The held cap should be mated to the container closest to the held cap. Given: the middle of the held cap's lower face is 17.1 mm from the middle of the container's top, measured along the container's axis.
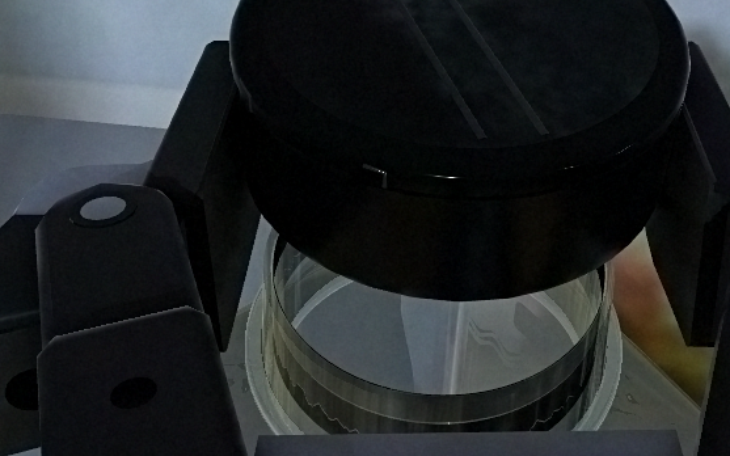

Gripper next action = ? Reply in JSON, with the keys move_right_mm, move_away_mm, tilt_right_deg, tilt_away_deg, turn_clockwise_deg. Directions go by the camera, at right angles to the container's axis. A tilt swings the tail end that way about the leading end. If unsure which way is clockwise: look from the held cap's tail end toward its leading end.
{"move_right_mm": -0.9, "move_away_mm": -4.2, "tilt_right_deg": 0, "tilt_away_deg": 0, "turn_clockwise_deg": 0}
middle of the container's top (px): [441, 255]
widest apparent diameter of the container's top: 354 px
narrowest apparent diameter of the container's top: 263 px
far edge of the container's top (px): [449, 140]
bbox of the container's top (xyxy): [262, 141, 616, 404]
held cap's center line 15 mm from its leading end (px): [461, 50]
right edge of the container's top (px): [616, 266]
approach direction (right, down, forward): [-0.08, 0.77, 0.63]
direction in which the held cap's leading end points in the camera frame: [-0.07, 0.77, 0.63]
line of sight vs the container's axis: 43°
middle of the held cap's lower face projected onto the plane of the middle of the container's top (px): [449, 234]
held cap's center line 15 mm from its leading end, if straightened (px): [462, 50]
